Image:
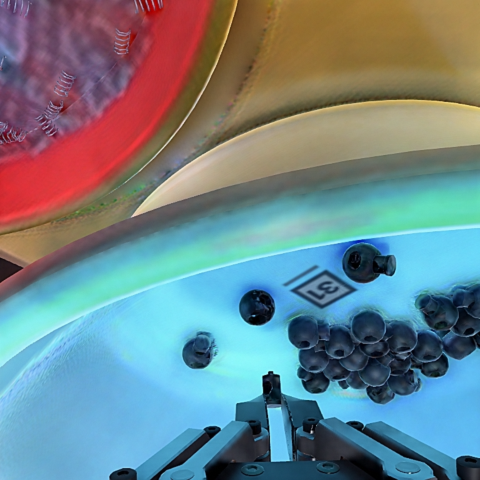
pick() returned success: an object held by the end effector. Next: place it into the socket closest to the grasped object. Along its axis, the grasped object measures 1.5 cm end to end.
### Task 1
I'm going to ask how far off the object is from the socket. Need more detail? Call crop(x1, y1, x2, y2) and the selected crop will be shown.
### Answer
crop(210, 290, 340, 420)
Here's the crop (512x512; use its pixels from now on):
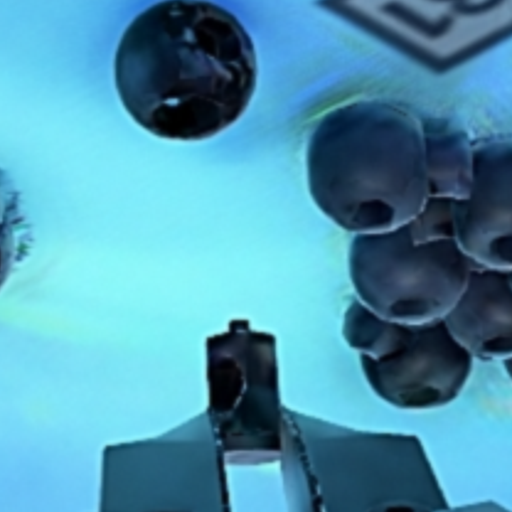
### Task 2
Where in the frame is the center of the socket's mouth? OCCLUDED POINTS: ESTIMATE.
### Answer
(187, 116)
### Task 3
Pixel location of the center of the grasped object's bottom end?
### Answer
(239, 321)
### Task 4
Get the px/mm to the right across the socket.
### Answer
8.1
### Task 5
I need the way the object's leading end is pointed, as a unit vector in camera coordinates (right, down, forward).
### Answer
[-0.03, -0.87, 0.49]
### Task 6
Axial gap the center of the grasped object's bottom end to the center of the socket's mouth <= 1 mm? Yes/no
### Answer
no
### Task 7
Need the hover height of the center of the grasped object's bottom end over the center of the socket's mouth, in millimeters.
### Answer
25.9
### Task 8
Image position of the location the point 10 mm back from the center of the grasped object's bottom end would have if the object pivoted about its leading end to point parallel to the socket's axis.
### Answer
(244, 403)
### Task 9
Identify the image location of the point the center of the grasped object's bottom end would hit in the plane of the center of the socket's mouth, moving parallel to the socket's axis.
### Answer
(225, 129)
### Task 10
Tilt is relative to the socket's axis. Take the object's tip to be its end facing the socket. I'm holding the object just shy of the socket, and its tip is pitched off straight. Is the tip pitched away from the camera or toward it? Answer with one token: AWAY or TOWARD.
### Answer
TOWARD
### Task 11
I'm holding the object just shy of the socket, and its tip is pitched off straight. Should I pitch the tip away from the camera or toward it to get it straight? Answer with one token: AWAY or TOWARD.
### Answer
AWAY
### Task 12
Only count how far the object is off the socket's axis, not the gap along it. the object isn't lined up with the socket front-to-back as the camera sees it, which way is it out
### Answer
back, away from the camera
